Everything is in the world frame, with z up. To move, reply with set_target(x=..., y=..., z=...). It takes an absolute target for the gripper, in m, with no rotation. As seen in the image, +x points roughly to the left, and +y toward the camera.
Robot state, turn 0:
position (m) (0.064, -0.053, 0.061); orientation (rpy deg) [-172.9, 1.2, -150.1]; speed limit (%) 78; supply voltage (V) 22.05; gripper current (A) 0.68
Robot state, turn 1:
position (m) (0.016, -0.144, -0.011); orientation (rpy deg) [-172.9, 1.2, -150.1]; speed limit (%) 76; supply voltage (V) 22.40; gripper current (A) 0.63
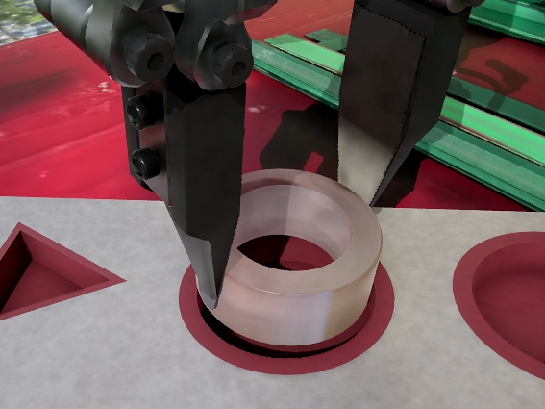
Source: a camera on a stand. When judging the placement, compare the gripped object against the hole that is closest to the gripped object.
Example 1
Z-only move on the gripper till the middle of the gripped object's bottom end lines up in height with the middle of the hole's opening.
set_target(x=0.016, y=-0.144, z=-0.015)
